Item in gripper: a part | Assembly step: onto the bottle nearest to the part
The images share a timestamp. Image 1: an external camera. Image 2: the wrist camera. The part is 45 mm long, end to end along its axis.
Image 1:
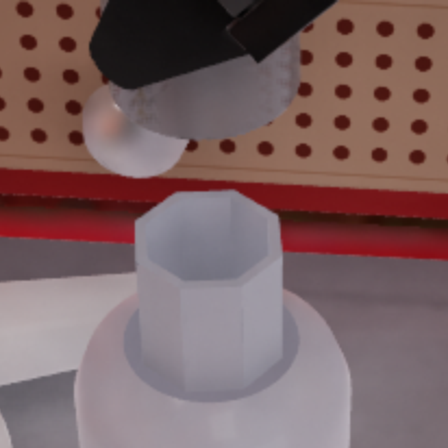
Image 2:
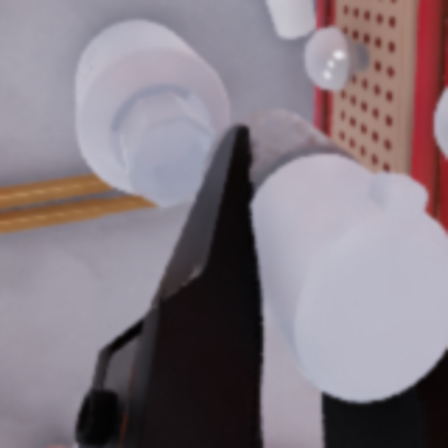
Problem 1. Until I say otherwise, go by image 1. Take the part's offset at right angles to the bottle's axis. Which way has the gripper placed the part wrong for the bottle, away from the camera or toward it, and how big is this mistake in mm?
Away from the camera, 15 mm.
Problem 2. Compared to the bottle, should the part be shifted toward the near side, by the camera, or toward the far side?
Toward the near side, 15 mm.
